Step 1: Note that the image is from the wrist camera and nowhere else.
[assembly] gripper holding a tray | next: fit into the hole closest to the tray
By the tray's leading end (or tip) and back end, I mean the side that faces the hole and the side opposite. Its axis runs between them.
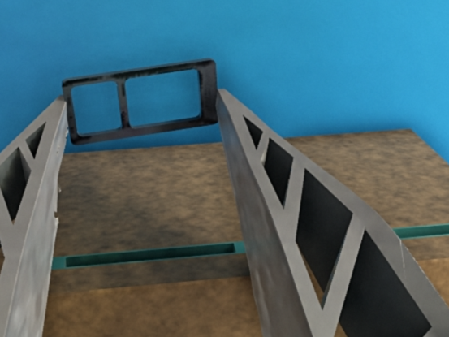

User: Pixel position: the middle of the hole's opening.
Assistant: [150, 254]

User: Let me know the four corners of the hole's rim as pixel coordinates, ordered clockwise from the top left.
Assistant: [65, 257], [233, 243], [236, 252], [64, 267]

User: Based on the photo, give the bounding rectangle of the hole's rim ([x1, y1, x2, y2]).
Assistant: [64, 243, 236, 267]

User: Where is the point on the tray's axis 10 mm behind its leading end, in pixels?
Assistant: [143, 87]

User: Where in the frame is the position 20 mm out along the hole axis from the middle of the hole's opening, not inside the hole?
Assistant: [146, 160]

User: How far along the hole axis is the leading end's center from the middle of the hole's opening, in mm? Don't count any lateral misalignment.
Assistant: 19 mm

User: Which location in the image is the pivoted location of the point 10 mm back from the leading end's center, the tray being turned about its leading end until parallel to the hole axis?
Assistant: [144, 87]

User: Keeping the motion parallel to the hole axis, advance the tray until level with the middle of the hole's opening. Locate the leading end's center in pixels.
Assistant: [150, 213]

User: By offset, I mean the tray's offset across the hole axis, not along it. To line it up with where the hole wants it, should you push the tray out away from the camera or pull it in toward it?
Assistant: Pull in

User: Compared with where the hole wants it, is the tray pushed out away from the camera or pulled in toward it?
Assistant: Pushed out

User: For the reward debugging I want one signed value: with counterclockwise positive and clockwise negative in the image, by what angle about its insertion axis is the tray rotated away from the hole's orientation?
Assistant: 9°

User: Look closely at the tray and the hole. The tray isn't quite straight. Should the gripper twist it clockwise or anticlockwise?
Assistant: clockwise

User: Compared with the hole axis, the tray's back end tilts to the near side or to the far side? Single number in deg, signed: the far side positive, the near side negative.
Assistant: -1

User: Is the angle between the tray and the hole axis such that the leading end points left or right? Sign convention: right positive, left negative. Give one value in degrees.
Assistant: 0

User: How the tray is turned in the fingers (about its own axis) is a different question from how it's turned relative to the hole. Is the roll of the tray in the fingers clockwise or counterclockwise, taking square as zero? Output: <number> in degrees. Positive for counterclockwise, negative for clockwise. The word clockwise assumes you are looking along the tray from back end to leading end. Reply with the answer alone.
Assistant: 9

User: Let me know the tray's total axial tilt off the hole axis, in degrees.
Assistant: 1°
